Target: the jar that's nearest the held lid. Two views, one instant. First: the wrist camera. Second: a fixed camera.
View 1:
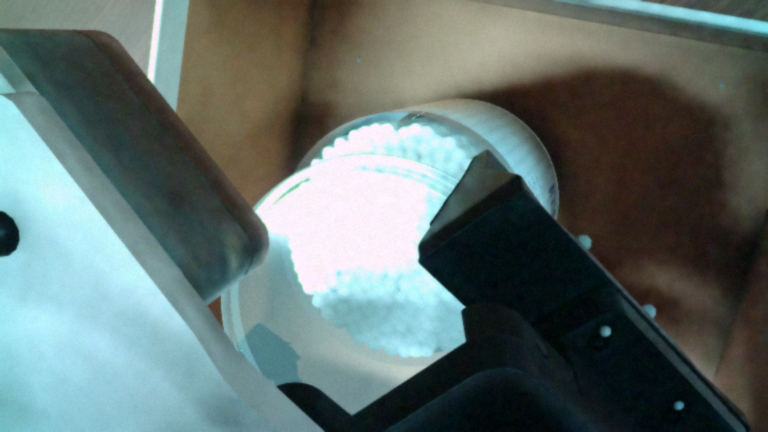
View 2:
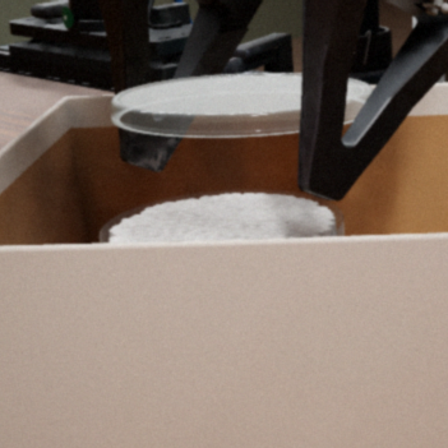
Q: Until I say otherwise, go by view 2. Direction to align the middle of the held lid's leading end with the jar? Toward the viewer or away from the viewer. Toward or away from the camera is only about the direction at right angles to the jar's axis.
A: toward
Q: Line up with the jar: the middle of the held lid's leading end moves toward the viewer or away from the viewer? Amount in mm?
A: toward, 5.5 mm
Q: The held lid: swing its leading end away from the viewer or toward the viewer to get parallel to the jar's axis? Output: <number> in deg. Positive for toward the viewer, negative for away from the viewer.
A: -3
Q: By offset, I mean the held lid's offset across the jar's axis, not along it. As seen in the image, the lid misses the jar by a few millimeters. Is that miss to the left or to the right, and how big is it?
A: To the right, 9.6 mm
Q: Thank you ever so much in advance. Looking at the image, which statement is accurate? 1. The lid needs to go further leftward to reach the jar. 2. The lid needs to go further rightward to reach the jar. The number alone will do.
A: 1
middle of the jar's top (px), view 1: [397, 243]
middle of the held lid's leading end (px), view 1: [376, 313]
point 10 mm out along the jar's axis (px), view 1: [386, 251]
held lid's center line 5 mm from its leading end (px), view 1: [370, 320]
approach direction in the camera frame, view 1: [0.32, -0.20, 0.93]
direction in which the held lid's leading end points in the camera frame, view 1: [0.27, -0.22, 0.94]
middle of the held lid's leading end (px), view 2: [244, 112]
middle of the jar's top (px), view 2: [222, 224]
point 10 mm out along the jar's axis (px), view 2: [219, 193]
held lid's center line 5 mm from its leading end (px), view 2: [243, 96]
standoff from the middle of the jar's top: 33.6 mm
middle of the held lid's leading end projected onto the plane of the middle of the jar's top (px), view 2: [252, 216]
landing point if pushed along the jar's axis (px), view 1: [414, 277]
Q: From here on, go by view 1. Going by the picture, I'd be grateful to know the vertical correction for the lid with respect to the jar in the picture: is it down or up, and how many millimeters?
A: Up, 9.7 mm
